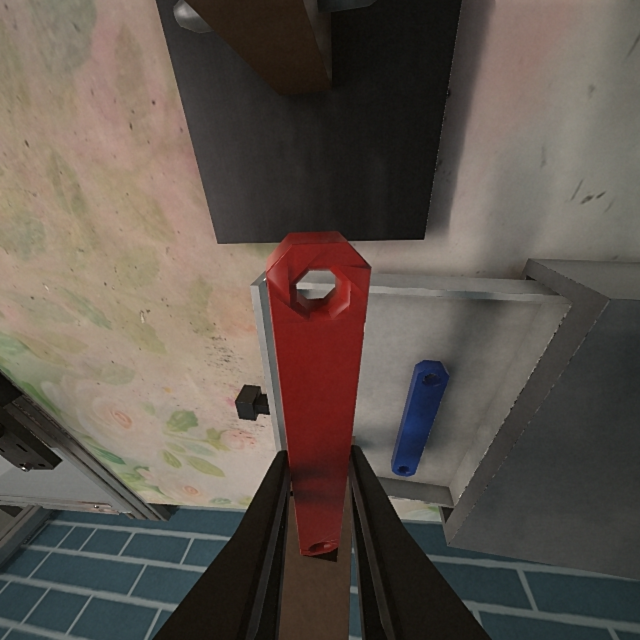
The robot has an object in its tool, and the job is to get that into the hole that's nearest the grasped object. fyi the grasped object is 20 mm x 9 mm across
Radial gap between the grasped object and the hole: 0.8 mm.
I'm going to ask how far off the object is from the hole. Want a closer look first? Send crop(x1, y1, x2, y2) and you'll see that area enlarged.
crop(210, 430, 410, 630)
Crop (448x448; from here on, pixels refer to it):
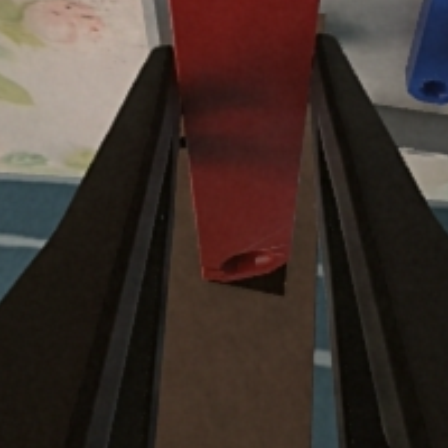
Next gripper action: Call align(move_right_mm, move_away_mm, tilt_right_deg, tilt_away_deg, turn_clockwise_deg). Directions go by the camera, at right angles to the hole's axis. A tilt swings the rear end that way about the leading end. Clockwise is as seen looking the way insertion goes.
align(0.7, 6.4, 0, 2, 18)
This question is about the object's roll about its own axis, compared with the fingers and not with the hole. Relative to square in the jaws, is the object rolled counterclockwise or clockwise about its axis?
counterclockwise
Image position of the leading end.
(244, 252)
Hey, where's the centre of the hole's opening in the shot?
(246, 262)
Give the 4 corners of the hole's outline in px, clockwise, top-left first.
(211, 230), (288, 245), (284, 296), (203, 279)
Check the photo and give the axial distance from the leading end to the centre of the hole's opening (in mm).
27 mm
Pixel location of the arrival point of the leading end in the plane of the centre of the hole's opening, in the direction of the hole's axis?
(244, 294)
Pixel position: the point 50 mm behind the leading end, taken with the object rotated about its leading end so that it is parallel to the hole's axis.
(242, 147)
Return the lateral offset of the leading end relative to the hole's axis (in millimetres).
6 mm
